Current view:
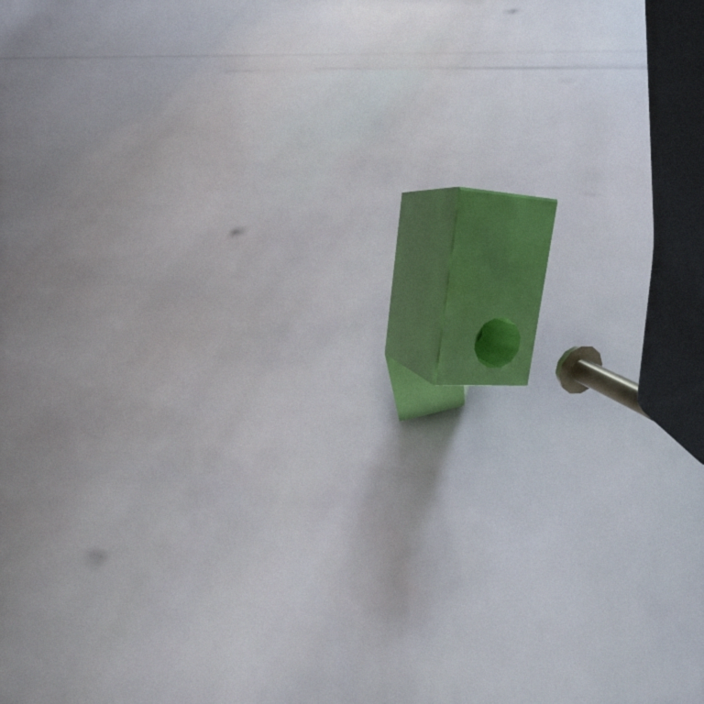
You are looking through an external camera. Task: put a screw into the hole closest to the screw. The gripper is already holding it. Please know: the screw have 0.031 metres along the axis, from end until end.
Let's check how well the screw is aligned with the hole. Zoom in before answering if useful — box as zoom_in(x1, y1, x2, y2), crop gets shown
zoom_in(420, 240, 690, 510)
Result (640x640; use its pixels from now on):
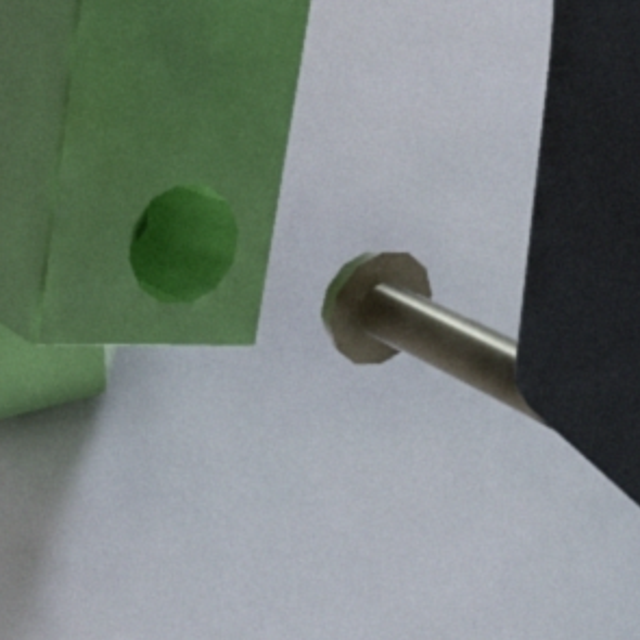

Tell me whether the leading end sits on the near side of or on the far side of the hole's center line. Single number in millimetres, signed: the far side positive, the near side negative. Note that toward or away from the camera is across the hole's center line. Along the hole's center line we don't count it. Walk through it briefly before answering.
Leading end at (357, 297), hole at (184, 244)
Gap along the axis ≈ 28.7 mm
Pushed straight in, it lands at (180, 230)
Its miss has a component of 8.6 px to the near side
Scale that way ≈ 7.92 px/mm
Offset = 8.6 / 7.92 = 1.1 mm
So: -1.1

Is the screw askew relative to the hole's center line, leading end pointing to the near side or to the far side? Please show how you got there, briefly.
Leading end at (357, 297)
10 mm back along its center line: (441, 338)
If it were straight, that would be at (440, 328)
The difference has a component of 5.4 px to the far side
At about 9.69 px/mm, that's 5.4 / 9.69 = 0.6 mm
Its back end leans asin(0.6 / 10) = 3° that way, so its leading end points to the near side
So: Near side

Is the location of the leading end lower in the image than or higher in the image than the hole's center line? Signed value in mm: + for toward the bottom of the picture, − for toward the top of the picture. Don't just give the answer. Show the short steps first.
Leading end at (357, 297), hole at (184, 244)
Gap along the axis ≈ 28.7 mm
Pushed straight in, it lands at (180, 230)
Its miss has a component of 11.8 px toward the top of the picture
Scale that way ≈ 9.41 px/mm
Offset = 11.8 / 9.41 = 1.3 mm
So: -1.3

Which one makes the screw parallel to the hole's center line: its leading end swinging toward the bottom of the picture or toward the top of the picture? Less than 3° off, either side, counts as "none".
Down
